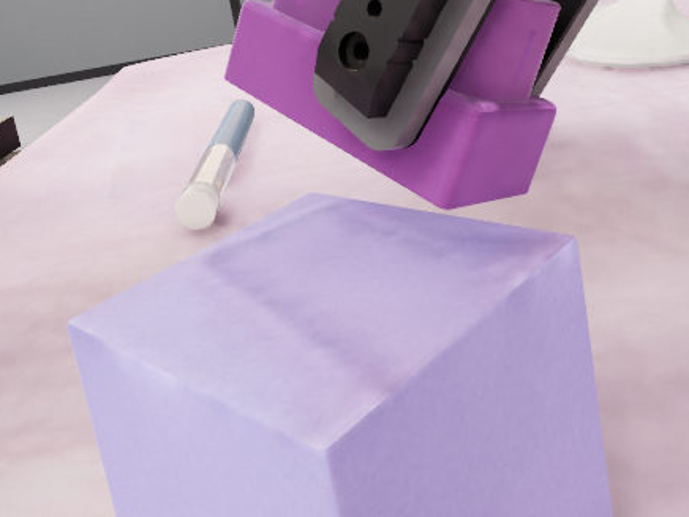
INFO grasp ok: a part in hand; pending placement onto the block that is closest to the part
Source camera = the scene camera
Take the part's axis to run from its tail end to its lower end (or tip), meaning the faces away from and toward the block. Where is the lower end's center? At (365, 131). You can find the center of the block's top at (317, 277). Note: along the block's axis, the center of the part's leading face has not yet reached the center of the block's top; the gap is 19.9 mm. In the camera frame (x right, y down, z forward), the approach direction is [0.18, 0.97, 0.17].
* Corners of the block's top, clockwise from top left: (62, 320), (310, 189), (578, 233), (330, 457)
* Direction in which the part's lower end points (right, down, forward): [-0.26, 0.94, 0.22]
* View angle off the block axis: 64.4°
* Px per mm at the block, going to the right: 5.4
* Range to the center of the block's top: 14.6 cm
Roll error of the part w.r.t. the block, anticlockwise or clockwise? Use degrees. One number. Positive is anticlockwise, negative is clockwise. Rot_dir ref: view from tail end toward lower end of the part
-1.3
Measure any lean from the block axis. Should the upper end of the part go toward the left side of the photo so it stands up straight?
Yes
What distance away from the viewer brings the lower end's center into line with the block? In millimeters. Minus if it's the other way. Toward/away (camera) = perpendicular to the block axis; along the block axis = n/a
-20.8
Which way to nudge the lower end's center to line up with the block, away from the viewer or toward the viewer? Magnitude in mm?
20.8 mm toward
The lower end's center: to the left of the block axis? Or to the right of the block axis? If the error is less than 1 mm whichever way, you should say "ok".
Right
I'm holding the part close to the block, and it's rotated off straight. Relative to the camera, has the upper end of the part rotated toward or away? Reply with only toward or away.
toward
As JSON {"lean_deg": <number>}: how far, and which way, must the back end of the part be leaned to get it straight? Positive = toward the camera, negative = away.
{"lean_deg": -4.0}
